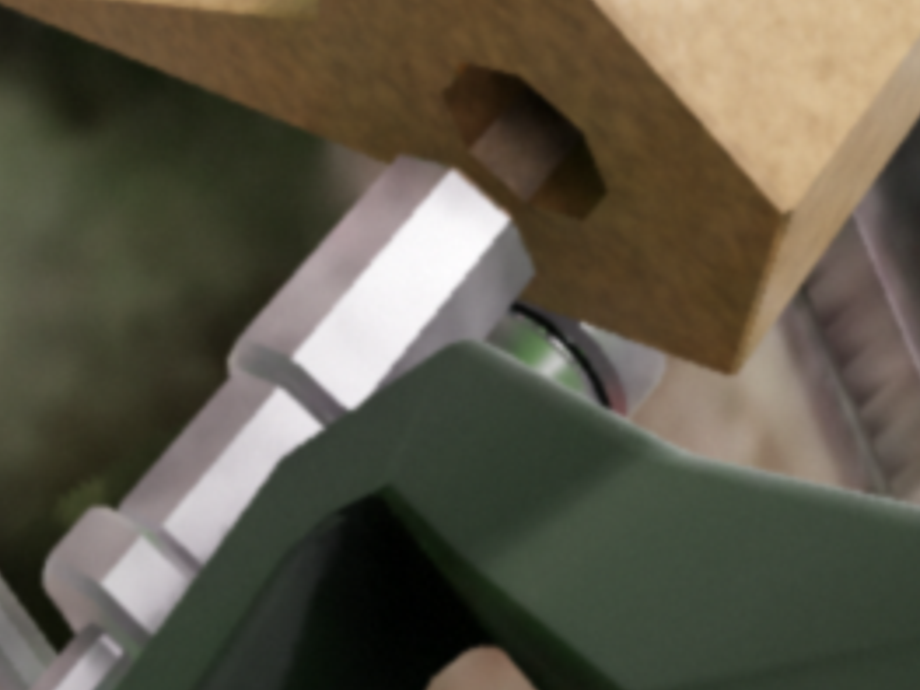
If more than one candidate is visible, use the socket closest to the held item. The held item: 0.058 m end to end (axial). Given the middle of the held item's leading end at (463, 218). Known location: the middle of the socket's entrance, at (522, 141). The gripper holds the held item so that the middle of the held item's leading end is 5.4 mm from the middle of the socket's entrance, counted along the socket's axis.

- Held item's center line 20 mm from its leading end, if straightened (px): (262, 449)
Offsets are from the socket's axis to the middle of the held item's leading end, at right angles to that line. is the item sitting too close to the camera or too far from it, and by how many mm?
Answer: too far from the camera, 3.3 mm
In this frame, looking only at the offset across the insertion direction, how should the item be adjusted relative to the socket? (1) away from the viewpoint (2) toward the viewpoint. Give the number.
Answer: 2
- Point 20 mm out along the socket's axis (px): (328, 362)
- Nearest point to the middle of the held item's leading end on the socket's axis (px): (473, 197)
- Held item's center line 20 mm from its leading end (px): (269, 454)
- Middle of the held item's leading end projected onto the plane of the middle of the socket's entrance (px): (511, 163)
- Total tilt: 1°
